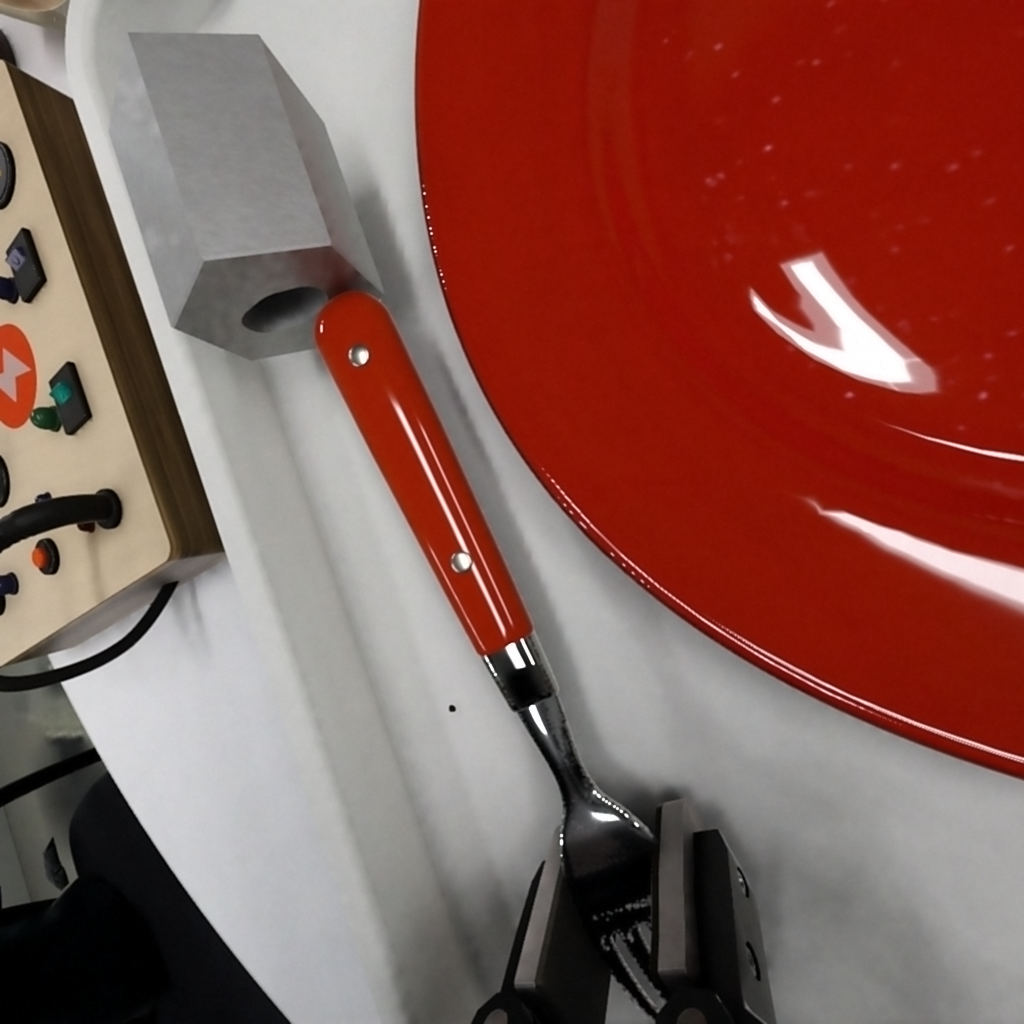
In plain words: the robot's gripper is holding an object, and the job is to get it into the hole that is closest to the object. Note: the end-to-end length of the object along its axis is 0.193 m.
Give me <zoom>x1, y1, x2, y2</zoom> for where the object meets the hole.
<zoom>180, 110, 610, 540</zoom>
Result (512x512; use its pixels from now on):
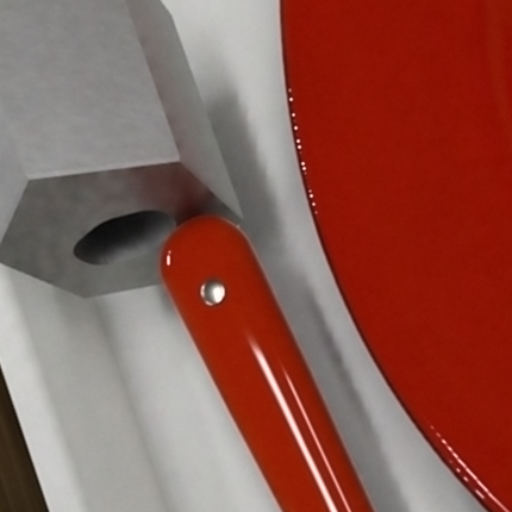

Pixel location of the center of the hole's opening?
(125, 239)

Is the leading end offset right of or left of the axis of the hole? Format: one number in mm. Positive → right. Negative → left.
11.9

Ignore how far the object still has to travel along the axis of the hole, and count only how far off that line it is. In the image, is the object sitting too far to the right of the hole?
Yes

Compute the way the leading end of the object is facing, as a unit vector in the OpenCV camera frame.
[-0.44, -0.90, 0.05]

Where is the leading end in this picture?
(188, 224)

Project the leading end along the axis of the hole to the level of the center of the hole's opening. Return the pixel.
(187, 222)

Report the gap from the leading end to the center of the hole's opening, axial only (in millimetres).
0.4 mm

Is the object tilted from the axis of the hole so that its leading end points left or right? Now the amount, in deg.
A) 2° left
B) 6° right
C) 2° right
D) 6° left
D

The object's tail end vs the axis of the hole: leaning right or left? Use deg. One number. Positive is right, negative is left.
6
